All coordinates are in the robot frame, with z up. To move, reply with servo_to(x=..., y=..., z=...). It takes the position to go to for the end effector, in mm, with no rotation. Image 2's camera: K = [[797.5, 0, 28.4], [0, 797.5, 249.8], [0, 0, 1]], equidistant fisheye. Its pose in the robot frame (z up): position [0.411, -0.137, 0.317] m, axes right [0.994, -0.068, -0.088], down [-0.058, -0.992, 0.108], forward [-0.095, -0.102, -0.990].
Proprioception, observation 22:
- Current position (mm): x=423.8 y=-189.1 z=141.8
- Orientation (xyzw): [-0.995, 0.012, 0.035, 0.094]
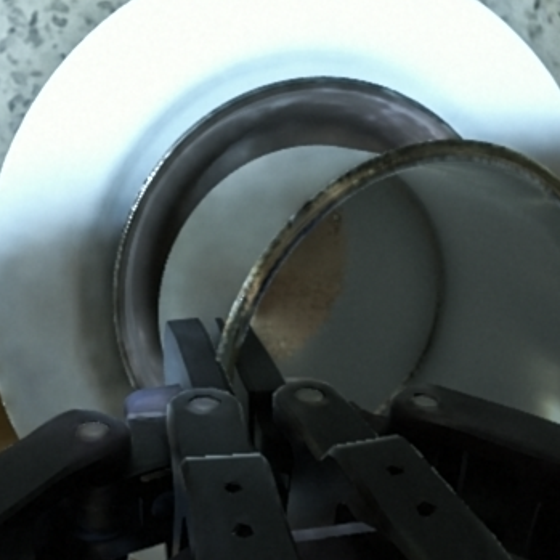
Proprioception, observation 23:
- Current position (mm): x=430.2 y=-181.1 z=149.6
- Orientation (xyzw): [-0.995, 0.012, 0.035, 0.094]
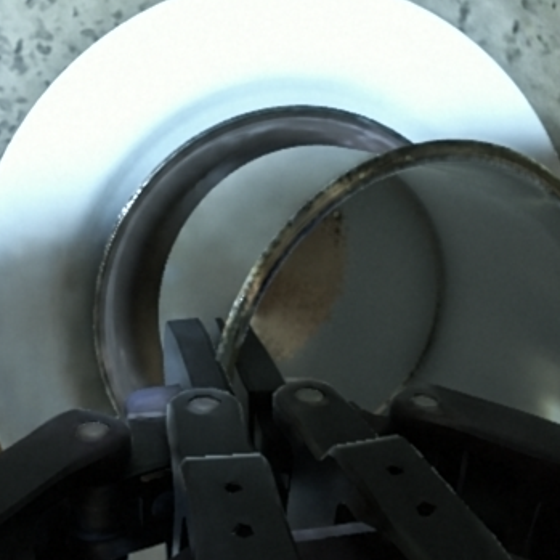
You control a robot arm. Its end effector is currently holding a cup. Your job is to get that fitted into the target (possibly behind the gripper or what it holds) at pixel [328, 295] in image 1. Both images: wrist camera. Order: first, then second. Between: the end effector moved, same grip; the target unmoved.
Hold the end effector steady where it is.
servo_to(x=430.2, y=-181.1, z=149.6)
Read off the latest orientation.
[-0.995, 0.012, 0.035, 0.094]
